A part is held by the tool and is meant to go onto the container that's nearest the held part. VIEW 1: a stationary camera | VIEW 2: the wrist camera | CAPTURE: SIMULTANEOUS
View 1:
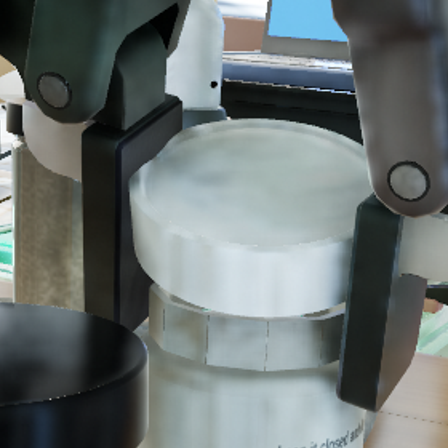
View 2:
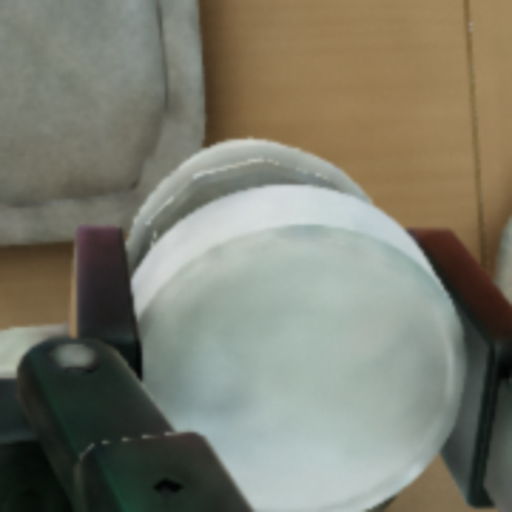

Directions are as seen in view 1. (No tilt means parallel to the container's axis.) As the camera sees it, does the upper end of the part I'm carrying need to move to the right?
Yes

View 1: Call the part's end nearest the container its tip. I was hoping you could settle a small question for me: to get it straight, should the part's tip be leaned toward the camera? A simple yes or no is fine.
Yes

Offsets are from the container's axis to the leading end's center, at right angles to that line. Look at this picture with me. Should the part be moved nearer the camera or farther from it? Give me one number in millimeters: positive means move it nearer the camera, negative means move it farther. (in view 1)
-4.4 mm

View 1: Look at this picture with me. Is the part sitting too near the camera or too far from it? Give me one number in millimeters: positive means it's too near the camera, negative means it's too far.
+4.4 mm
